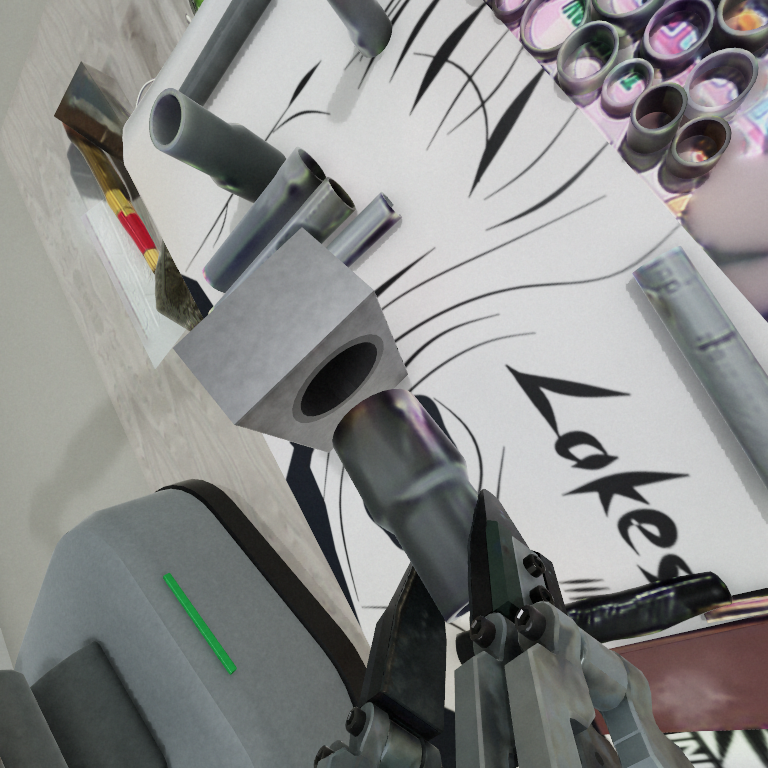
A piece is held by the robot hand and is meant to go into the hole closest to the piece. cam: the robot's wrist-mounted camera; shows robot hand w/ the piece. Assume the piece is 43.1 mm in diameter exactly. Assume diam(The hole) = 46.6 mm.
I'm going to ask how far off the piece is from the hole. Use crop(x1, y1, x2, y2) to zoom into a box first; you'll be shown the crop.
crop(170, 190, 540, 560)
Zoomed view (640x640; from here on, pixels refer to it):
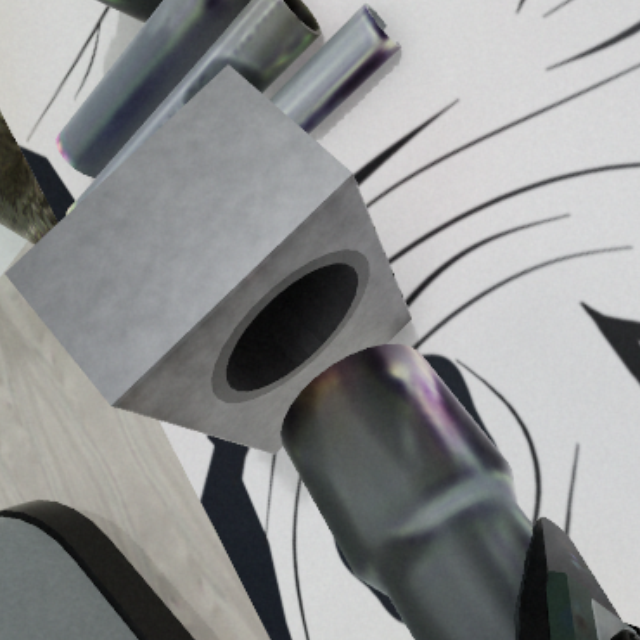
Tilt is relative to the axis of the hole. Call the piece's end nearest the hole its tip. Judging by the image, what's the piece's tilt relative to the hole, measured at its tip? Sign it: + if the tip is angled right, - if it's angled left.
8.5°
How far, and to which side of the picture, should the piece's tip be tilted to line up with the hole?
8.5° to the left
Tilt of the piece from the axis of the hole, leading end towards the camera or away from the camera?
Away
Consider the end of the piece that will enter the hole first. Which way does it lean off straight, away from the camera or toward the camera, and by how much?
Away from the camera, 17.2°
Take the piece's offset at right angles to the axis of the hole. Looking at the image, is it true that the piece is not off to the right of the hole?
Yes
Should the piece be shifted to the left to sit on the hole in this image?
No
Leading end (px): [356, 406]
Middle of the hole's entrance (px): [295, 329]
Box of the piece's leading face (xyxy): [280, 343, 426, 462]
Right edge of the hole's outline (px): [356, 271]
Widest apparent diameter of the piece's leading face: 166 px
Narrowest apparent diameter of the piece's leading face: 86 px
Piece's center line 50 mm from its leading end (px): [467, 569]
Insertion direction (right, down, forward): [-0.68, -0.66, 0.31]
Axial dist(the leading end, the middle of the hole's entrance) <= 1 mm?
No
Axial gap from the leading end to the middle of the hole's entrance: 27.8 mm
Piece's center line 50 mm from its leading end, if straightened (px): [498, 552]
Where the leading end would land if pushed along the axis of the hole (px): [288, 335]
